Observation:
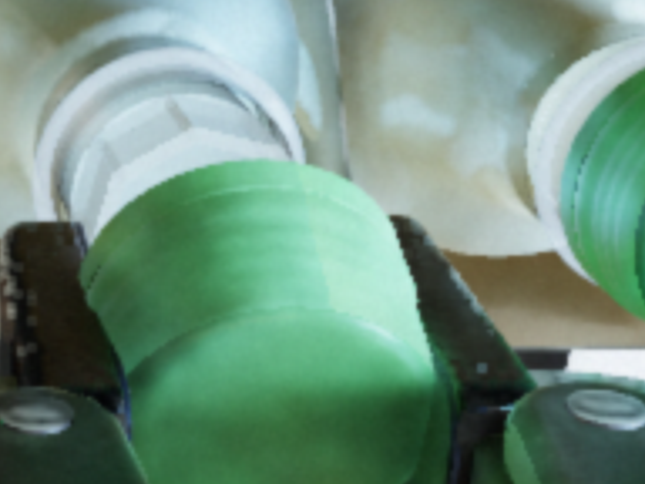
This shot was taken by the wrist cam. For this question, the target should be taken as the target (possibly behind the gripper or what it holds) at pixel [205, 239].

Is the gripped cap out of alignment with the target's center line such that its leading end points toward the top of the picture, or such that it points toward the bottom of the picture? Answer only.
up
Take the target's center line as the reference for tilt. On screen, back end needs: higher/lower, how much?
Higher, 22°
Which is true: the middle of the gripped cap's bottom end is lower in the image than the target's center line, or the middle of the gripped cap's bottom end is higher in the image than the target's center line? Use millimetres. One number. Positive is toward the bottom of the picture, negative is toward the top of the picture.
-0.5
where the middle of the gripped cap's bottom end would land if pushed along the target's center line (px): (204, 234)
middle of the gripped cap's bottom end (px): (236, 284)
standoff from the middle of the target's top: 13.9 mm
